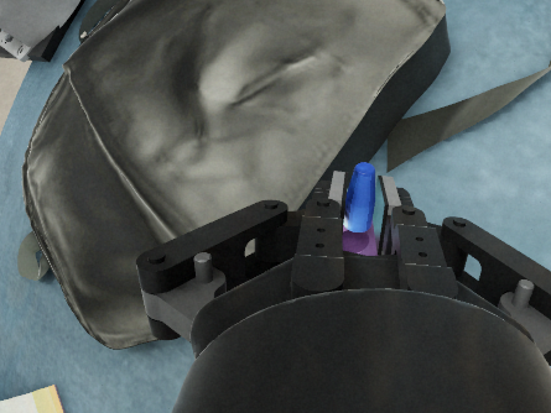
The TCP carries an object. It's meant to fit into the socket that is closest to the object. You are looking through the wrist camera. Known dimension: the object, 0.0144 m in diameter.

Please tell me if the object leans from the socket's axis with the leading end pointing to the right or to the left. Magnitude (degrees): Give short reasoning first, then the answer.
Leading end at [357, 222]
30 mm back along its center line: [364, 174]
If it were straight, that would be at [346, 170]
The difference has a component of 16.5 px to the right
At about 2.29 px/mm, that's 16.5 / 2.29 = 7.2 mm
Its back end leans asin(7.2 / 30) = 14° that way, so its leading end points to the left
Answer: 14° left

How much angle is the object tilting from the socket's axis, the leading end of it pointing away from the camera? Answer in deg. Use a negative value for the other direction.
8
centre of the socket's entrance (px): [351, 241]
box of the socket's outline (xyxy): [332, 229, 369, 254]
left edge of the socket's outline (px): [332, 245]
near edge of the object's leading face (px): [359, 233]
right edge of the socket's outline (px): [369, 237]
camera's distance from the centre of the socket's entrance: 20.7 cm
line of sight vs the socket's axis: 49°
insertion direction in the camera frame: [0.16, 0.76, 0.63]
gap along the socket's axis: 12.7 mm
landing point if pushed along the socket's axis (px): [361, 241]
